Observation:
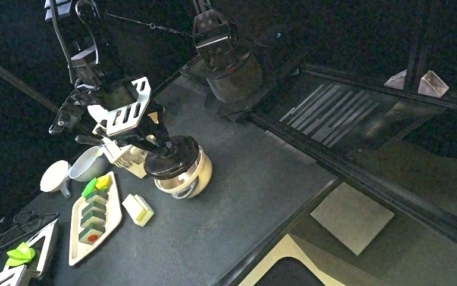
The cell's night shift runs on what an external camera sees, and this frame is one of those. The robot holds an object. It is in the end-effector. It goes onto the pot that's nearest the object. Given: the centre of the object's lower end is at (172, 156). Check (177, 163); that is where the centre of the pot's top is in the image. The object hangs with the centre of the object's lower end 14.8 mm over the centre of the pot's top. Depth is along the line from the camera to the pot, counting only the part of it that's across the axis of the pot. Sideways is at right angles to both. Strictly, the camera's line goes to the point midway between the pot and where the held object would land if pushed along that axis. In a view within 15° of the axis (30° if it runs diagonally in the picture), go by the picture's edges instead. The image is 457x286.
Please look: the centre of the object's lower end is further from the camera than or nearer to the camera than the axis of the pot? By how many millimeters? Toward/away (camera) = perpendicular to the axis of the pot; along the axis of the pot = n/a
Unclear from this view: somewhere between 5.0 mm further and 19.0 mm further. I'd look again from closer, or from another side.
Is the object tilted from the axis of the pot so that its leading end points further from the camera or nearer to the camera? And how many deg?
Further, 6°
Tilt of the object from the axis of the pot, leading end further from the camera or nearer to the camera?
Further
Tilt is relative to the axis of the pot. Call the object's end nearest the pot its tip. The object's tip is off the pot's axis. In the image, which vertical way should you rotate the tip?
Up
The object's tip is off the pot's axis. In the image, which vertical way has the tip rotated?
Down
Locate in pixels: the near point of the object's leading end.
(187, 170)
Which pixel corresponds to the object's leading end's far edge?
(159, 144)
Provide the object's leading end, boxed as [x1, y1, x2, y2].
[145, 136, 199, 180]
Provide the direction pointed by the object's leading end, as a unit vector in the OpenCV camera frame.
[0.23, 0.70, 0.67]
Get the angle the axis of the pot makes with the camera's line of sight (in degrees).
53°
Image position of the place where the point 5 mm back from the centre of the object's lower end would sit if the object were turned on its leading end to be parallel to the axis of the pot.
(170, 154)
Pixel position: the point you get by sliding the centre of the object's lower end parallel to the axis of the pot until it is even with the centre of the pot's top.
(176, 160)
